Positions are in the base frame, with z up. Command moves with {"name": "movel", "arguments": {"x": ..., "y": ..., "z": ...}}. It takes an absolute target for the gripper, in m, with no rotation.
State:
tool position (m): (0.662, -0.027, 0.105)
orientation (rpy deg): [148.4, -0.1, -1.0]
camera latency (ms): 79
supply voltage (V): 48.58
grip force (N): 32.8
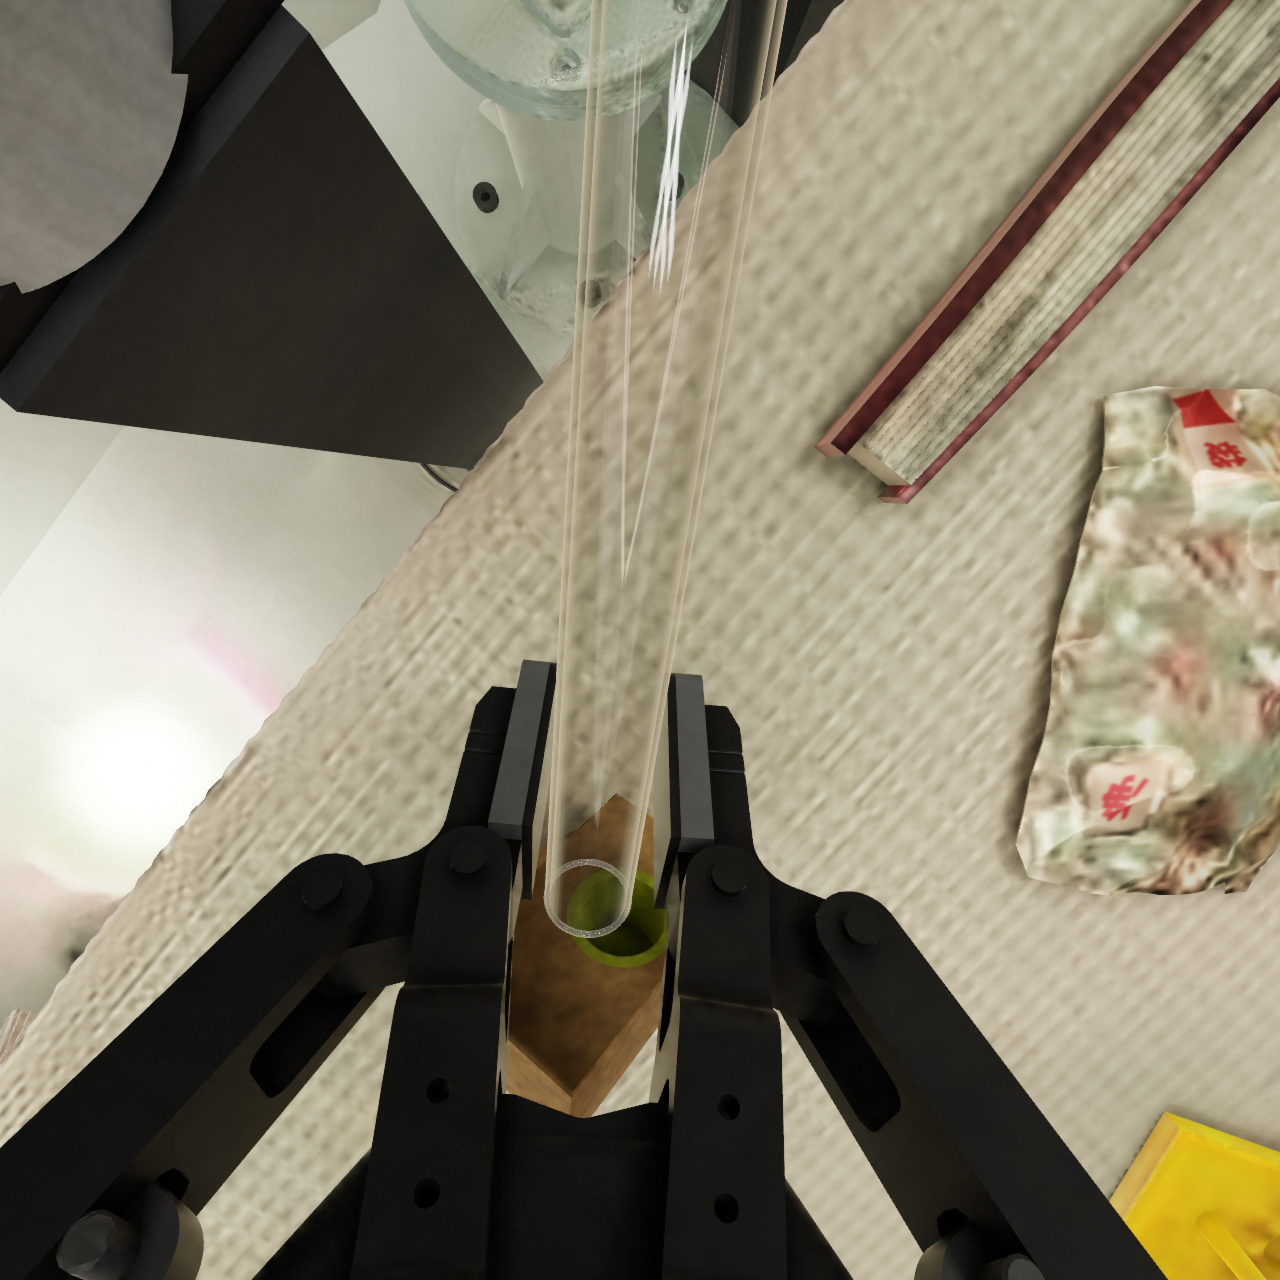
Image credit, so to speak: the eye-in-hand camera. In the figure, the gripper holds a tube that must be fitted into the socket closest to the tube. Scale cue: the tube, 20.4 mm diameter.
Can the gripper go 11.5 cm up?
{"name": "movel", "arguments": {"x": 0.662, "y": -0.027, "z": 0.220}}
